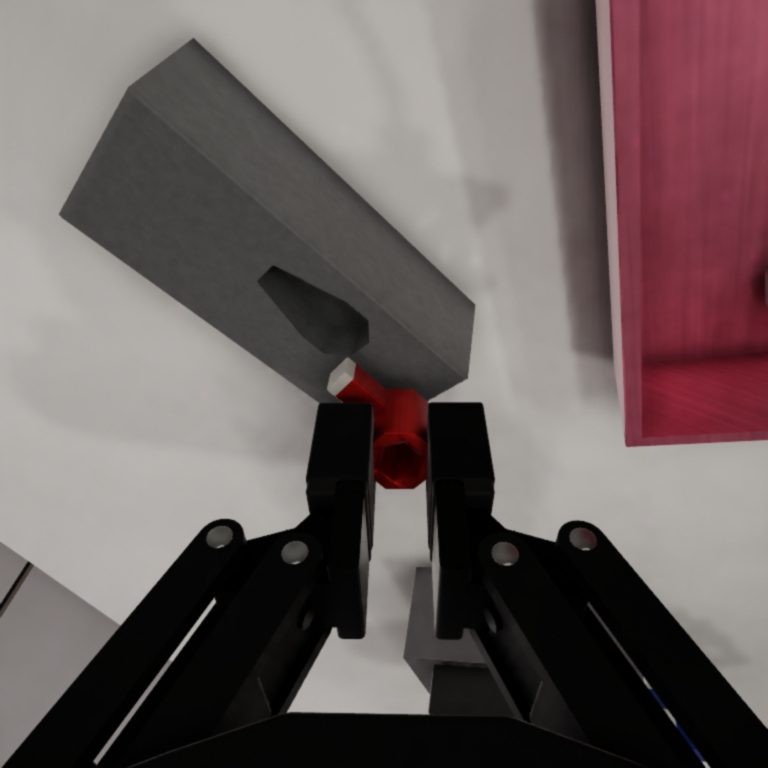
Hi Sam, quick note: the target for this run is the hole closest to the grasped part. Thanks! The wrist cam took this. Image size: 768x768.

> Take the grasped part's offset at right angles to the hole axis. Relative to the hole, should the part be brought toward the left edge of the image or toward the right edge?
It should be brought toward the left edge.
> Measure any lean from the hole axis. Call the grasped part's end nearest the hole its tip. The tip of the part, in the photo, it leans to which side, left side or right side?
left
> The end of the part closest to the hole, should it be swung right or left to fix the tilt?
It should be swung right.
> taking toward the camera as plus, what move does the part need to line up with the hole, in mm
+8 mm
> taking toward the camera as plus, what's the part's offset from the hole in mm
-8 mm
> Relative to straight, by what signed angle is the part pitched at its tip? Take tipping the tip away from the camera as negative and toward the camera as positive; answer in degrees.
-18°
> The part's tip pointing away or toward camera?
away
